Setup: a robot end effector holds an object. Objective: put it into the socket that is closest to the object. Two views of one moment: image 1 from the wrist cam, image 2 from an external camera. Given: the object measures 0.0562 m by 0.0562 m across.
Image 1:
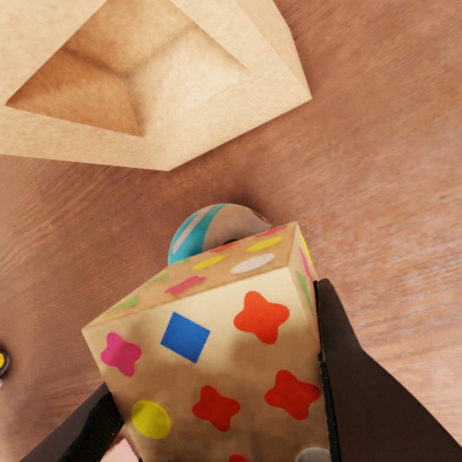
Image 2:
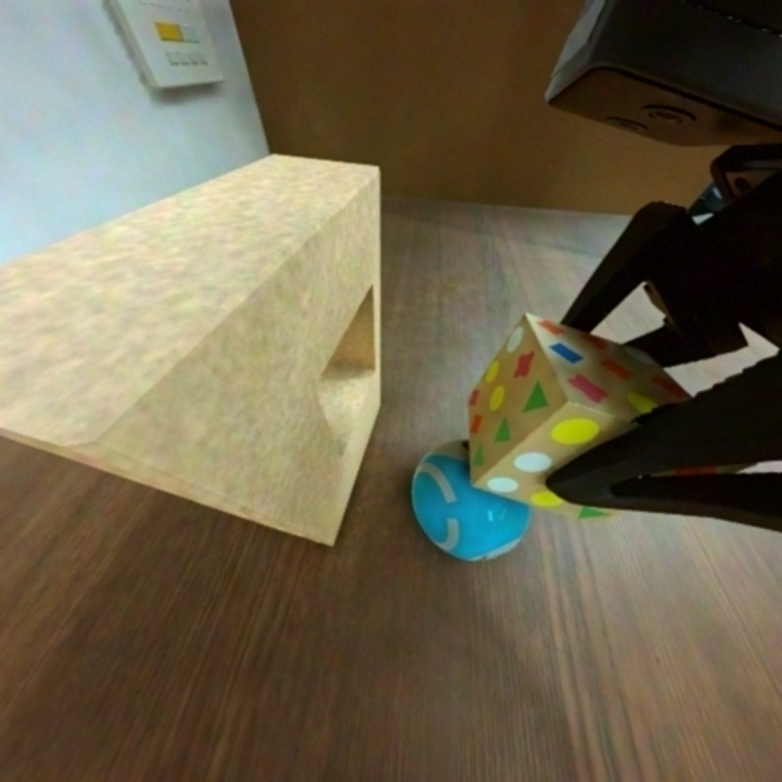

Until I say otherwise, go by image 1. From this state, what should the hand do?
Swing the object's rear end 5 degrees left and 7 degrees closer to the camera, pivoting on its leading end. Turn it 11 degrees counterclockwise, as seen from its rear end. Move the object 4.2 mm left and 2.7 mm farther from the camera. Then slide it straight in.
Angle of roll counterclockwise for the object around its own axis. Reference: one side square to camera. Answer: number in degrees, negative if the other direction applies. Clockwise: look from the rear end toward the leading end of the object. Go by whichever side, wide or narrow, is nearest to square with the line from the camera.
24
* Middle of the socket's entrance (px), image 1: [141, 87]
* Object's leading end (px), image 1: [208, 262]
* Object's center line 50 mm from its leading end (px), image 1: [264, 401]
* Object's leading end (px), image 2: [496, 398]
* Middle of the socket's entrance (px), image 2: [356, 376]
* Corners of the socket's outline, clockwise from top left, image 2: [373, 281], [375, 370], [341, 459], [314, 387]
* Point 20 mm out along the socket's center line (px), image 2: [400, 385]
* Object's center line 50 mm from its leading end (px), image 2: [607, 433]
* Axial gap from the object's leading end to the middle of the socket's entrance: 61.0 mm
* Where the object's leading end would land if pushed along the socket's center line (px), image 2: [359, 368]
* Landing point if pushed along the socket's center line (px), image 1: [152, 79]
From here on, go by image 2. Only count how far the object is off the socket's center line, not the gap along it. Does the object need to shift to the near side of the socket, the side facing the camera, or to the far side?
near
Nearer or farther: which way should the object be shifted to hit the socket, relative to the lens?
Nearer
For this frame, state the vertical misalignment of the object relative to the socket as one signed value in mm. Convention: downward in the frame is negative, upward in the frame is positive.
+3.8 mm
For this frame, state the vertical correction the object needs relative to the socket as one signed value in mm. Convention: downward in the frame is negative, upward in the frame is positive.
-3.8 mm
